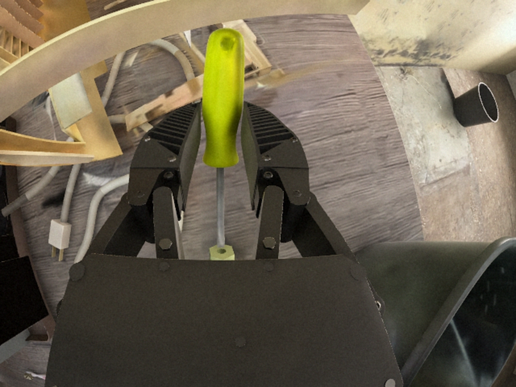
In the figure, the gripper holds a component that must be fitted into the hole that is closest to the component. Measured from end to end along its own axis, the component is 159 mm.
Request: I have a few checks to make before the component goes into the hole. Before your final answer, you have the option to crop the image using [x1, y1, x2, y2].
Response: [170, 200, 270, 300]
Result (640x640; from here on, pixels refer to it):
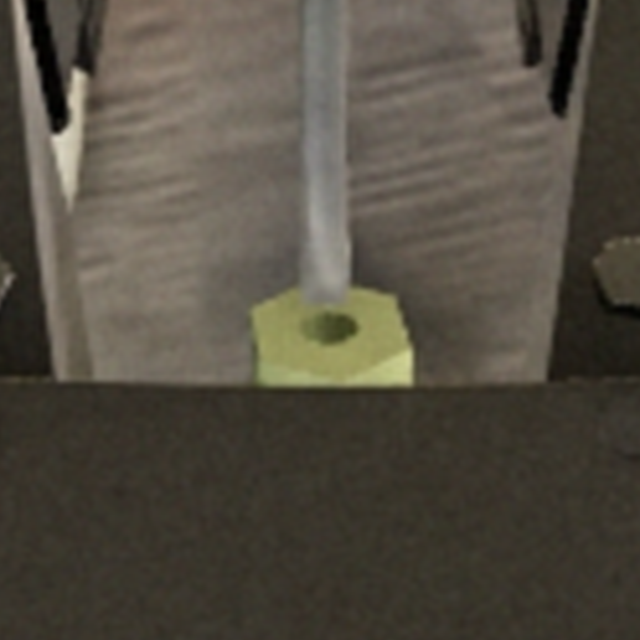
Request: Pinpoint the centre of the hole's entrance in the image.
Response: (329, 328)
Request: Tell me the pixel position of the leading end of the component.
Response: (325, 303)
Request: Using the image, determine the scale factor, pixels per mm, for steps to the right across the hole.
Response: 8.0
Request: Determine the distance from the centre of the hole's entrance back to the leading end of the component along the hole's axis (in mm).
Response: 1.5 mm
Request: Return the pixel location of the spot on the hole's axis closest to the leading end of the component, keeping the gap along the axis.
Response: (329, 319)
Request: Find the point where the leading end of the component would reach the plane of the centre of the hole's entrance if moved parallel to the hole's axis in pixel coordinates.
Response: (325, 313)
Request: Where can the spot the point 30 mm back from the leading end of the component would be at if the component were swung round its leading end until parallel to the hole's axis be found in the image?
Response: (324, 98)
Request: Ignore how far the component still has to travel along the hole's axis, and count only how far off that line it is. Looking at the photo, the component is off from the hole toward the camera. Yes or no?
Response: No
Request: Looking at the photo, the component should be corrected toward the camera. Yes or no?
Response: Yes
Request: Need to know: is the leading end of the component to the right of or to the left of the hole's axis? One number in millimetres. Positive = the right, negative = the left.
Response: -0.5
